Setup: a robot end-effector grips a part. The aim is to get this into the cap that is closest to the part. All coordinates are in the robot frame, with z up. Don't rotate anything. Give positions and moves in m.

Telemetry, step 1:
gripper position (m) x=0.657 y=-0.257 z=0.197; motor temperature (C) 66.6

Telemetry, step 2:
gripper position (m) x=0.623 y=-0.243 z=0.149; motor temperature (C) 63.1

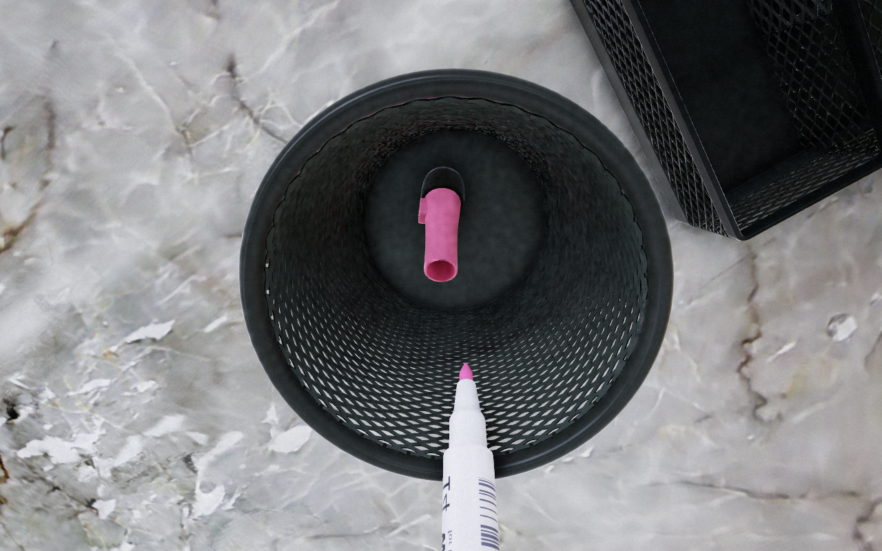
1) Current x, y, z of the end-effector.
x=0.623 y=-0.243 z=0.149
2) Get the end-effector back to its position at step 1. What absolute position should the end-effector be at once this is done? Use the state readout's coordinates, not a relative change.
x=0.657 y=-0.257 z=0.197
